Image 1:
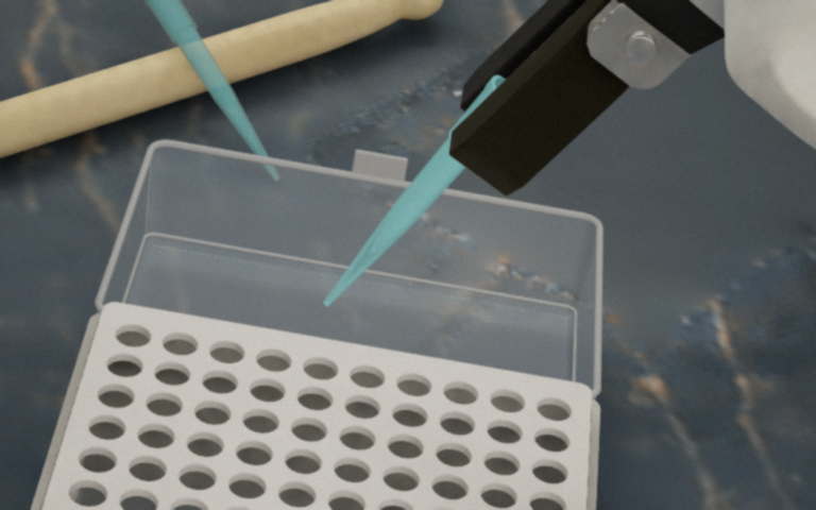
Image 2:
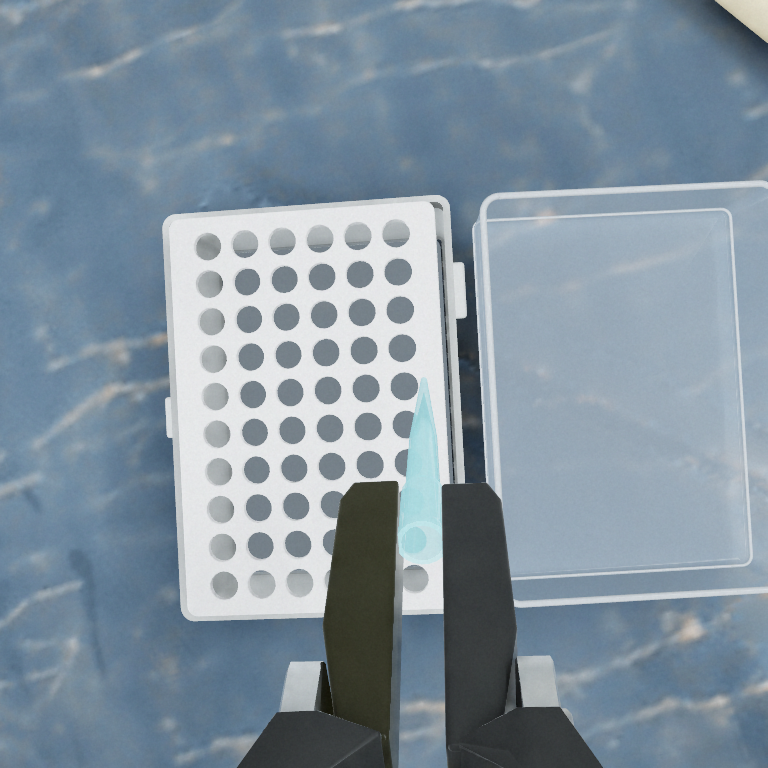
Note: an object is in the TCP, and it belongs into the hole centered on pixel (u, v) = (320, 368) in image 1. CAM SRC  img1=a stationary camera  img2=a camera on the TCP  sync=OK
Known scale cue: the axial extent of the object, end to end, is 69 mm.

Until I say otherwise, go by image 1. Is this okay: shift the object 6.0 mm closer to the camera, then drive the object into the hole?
Not yet. Swing the object's rear end 26 deg left, pivoting on its leading end. Then make that move, and slide it straight in.
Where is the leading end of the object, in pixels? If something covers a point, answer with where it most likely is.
(326,303)
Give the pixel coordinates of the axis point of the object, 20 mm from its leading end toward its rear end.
(376,245)
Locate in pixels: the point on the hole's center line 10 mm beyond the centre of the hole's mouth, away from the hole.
(326,333)
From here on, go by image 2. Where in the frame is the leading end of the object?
(423,379)
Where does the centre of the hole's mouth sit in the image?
(404,386)
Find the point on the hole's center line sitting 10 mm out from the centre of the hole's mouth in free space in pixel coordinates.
(401,385)
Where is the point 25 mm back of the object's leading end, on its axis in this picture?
(423,425)
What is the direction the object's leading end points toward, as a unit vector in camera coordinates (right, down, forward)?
[0.05, -0.42, 0.91]
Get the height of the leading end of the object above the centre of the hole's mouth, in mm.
13.4
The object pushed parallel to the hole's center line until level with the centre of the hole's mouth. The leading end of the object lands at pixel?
(425,380)
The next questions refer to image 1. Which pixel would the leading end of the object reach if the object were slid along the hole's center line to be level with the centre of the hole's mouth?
(318,350)
